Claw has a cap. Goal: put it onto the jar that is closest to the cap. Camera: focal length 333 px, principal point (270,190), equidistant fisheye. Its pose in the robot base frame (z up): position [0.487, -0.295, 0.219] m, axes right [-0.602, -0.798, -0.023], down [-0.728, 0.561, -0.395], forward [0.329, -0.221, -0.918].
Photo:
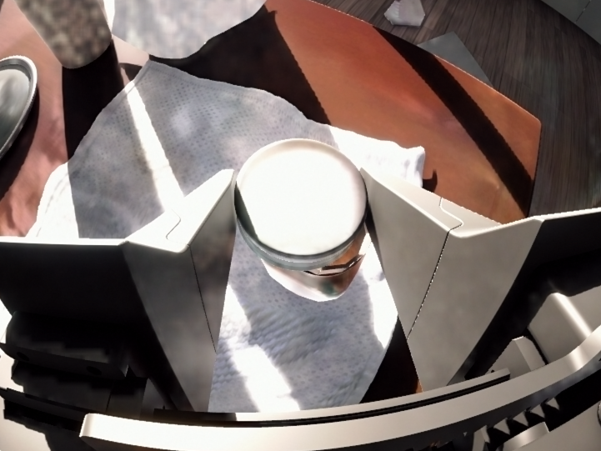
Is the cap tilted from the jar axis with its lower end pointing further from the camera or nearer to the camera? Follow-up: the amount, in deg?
Nearer, 5 deg

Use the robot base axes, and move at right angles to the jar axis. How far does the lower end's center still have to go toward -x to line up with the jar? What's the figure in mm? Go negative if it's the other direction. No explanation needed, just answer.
+8

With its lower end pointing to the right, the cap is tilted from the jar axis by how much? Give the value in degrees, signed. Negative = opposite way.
0

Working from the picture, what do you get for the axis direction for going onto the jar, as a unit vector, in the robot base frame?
[0.00, 0.00, -1.00]

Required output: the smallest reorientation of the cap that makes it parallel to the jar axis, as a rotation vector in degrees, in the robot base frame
[-4, -3, 0]

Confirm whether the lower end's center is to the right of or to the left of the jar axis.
Left

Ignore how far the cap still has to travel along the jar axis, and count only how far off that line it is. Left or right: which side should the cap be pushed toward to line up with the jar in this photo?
right
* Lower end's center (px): (298,210)
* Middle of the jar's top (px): (327,221)
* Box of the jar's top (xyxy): [277, 176, 374, 270]
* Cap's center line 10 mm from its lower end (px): (301,196)
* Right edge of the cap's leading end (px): (358,227)
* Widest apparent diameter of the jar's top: 98 px
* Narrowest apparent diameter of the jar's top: 92 px
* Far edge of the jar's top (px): (338,178)
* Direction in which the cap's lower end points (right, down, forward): [-0.01, 0.47, 0.88]
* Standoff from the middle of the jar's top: 8 mm
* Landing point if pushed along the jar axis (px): (297,218)
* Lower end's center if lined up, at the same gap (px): (330,213)
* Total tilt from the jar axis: 5 deg
